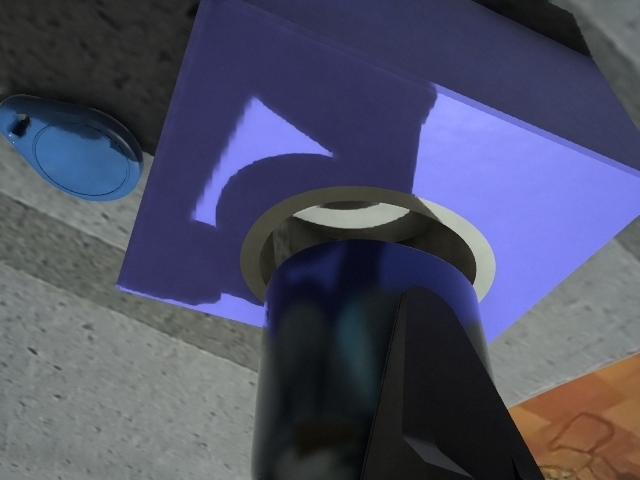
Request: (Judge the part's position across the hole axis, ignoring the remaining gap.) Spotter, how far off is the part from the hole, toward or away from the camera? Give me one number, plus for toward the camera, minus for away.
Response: +1.7 mm
